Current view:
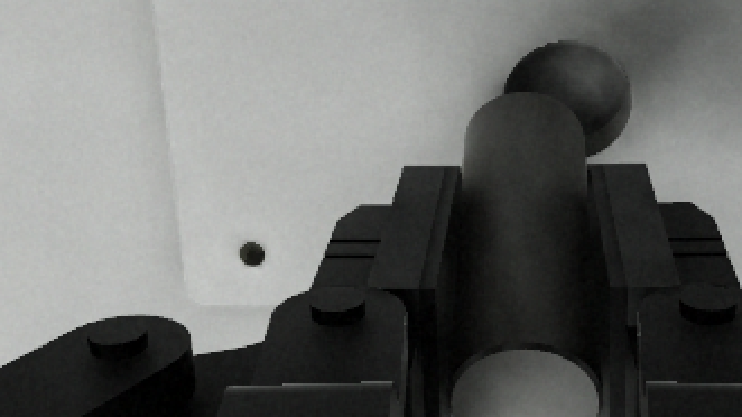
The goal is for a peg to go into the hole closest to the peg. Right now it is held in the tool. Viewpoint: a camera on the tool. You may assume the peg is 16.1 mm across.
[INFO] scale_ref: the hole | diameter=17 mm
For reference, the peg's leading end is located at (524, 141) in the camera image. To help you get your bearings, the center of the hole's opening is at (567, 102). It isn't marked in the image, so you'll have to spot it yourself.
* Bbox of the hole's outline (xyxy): [503, 42, 630, 159]
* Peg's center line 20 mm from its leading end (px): (524, 231)
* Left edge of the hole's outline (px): (503, 102)
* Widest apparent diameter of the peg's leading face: 120 px
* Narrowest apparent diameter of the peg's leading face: 100 px
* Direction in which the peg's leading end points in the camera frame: [0.04, -0.55, 0.83]
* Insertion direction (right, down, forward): [0.06, -0.40, 0.91]
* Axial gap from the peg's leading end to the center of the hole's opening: 3.8 mm
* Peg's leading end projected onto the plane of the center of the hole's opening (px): (524, 130)

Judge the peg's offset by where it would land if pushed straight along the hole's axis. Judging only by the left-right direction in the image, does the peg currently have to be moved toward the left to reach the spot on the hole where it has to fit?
No

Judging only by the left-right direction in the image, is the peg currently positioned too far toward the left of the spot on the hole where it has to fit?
Yes

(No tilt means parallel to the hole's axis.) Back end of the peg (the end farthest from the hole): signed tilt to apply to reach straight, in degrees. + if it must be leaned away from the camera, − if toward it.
-10°

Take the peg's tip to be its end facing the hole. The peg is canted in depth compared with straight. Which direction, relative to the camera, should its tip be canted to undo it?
Away from the camera

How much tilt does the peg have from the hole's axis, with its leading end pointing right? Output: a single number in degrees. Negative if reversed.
-1

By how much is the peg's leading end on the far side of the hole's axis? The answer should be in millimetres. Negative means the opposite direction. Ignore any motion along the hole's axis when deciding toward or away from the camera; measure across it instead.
4.1

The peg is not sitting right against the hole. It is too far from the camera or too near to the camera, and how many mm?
Too far from the camera, by 4.1 mm.
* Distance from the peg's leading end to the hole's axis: 7.0 mm
